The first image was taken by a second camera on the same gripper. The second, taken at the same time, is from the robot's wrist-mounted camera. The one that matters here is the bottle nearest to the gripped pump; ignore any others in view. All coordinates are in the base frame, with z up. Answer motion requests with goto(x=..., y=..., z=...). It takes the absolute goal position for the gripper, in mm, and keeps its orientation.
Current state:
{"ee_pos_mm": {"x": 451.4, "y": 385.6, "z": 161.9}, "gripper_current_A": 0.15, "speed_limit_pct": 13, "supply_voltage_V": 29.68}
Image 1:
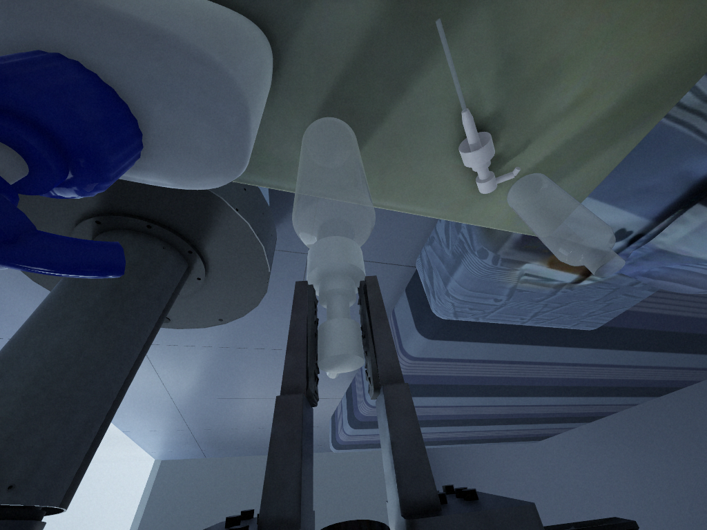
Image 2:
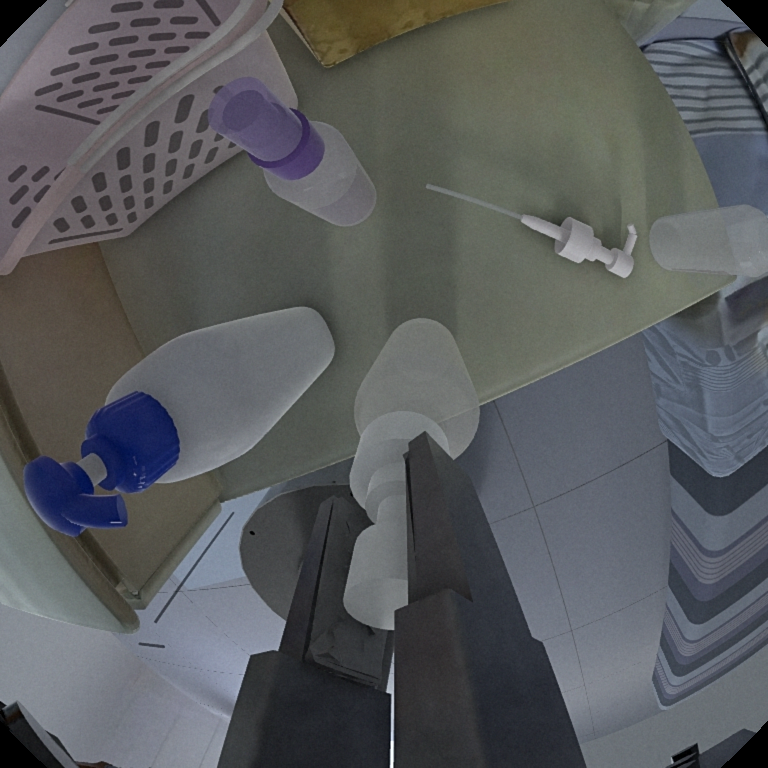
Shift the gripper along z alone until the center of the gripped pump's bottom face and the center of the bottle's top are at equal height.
goto(x=451.4, y=385.6, z=143.5)
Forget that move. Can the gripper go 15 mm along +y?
goto(x=451.4, y=400.6, z=161.9)
